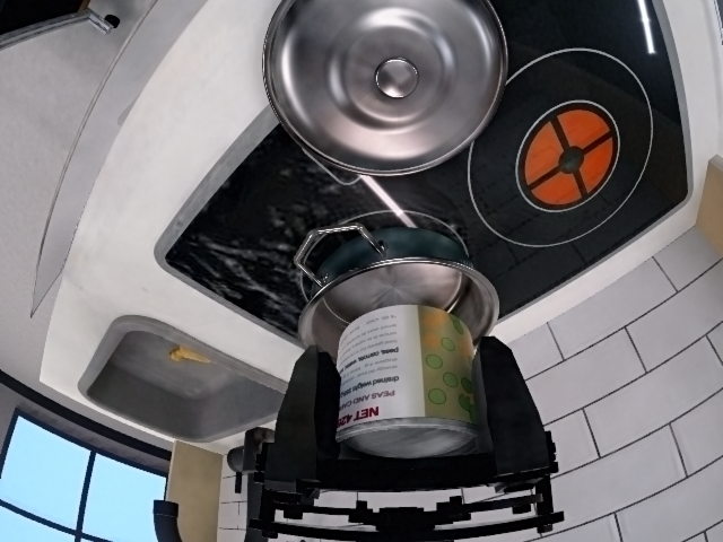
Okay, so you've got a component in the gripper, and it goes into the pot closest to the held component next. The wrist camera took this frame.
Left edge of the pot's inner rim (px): [308, 348]
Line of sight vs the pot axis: 56°

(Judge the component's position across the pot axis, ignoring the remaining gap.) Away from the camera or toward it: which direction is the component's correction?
Toward the camera.

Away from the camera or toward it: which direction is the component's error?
Away from the camera.
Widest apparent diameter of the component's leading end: 132 px
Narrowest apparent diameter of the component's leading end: 79 px
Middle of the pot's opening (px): [401, 333]

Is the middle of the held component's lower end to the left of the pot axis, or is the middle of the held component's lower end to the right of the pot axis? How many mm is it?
Right, 1 mm

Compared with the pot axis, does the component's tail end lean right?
No

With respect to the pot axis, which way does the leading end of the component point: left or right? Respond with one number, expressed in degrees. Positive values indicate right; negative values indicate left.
6
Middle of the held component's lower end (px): [405, 350]

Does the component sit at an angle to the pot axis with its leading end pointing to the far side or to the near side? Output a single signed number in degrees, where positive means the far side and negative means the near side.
5
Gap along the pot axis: 7 mm
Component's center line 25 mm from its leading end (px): [407, 394]
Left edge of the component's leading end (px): [340, 355]
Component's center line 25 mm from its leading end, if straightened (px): [413, 396]
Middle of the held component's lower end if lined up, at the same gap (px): [403, 345]
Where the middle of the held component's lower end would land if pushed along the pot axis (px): [403, 339]
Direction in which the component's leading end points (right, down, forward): [0.05, -0.65, 0.76]
